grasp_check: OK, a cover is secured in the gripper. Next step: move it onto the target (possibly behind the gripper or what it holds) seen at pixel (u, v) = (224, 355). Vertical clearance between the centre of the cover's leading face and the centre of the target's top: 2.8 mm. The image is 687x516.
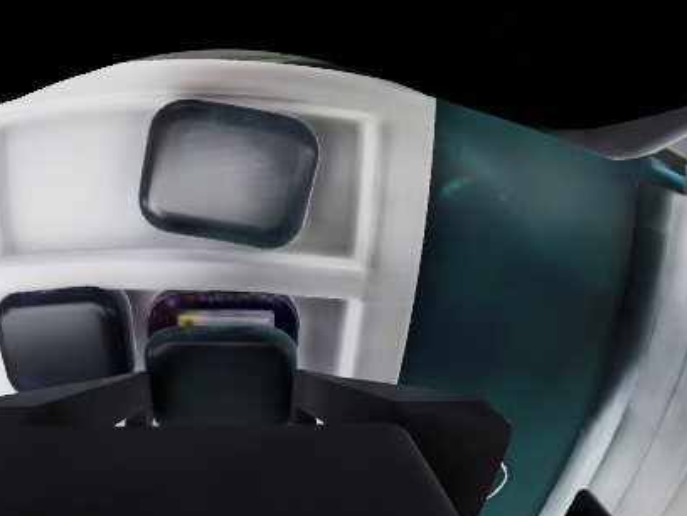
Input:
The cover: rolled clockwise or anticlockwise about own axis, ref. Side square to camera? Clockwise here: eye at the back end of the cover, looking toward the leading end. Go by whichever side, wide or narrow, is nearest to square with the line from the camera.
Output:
anticlockwise
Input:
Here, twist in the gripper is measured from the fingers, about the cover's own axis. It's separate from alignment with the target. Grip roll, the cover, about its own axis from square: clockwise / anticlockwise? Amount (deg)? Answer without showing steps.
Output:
anticlockwise, 1°
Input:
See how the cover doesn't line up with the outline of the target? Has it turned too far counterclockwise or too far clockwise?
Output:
counterclockwise
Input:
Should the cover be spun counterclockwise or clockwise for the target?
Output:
Clockwise
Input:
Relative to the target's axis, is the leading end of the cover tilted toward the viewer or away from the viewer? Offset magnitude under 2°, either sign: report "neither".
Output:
neither
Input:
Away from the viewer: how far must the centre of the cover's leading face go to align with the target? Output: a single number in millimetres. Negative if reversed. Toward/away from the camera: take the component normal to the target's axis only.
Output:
-8.5
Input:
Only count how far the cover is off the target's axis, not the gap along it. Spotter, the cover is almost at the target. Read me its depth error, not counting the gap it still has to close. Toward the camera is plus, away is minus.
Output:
-8.5 mm
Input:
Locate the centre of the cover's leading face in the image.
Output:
(220, 384)
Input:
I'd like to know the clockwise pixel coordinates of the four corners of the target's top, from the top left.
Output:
(174, 313), (275, 314), (270, 394), (179, 392)
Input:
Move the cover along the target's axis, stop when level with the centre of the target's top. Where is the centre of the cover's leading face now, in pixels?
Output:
(221, 379)
